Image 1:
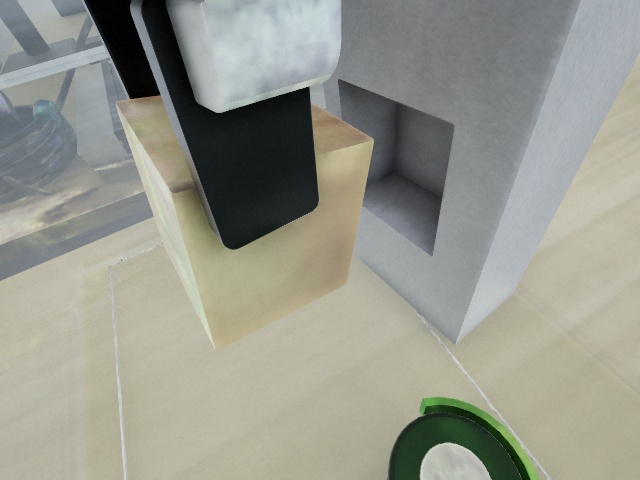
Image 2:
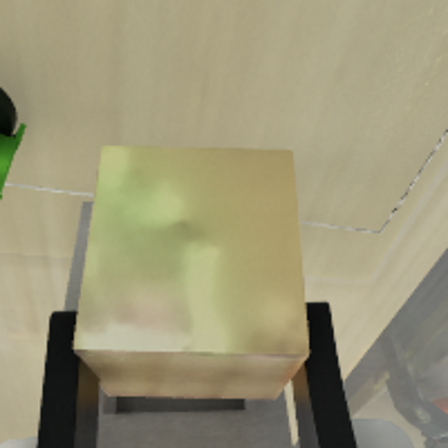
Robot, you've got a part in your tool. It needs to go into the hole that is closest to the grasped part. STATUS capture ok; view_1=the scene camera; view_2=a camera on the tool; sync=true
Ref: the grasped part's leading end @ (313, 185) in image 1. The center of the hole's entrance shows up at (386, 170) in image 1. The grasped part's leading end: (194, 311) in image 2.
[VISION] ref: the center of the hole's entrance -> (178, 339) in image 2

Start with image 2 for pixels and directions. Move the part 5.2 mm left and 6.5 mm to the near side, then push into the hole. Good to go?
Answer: Not yet. That move goes the wrong way. Swing the part's rear end 13° to the far side, pivoting on its leading end. Twist it 3° counterclockwise, as seen from its rear end. Move the part 5.2 mm left and 6.5 mm to the far side. Then push it straight in.

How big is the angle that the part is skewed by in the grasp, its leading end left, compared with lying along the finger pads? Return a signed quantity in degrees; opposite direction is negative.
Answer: 1
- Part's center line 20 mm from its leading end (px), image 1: (257, 202)
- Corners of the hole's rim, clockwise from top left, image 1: (337, 78), (454, 124), (432, 257), (349, 196)
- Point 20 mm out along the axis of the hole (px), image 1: (342, 196)
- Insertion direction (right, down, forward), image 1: [0.81, -0.50, 0.30]
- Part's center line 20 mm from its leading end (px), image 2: (194, 285)
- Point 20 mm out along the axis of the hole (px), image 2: (177, 307)
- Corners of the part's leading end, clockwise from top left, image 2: (123, 234), (268, 238), (276, 400), (106, 396)
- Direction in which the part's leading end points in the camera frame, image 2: [-0.01, 0.46, 0.89]
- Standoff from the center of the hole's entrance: 27.5 mm
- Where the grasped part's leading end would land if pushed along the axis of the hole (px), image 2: (194, 355)
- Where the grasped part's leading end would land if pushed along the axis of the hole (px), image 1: (376, 149)
